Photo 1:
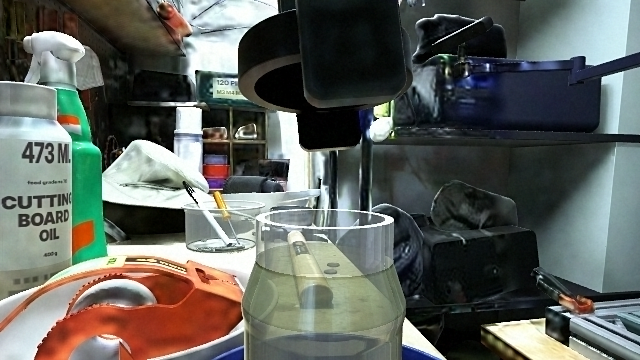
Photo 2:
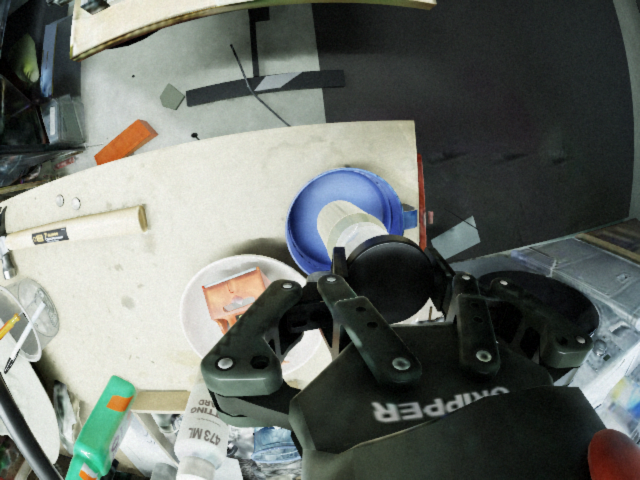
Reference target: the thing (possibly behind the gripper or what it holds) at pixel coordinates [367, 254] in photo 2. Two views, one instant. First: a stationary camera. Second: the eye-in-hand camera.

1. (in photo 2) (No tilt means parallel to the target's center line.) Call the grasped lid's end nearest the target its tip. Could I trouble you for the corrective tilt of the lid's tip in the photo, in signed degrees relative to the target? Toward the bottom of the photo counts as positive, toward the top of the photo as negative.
+2°
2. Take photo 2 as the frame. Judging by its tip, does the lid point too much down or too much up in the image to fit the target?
up
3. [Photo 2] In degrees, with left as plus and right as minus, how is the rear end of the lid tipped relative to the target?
+9°
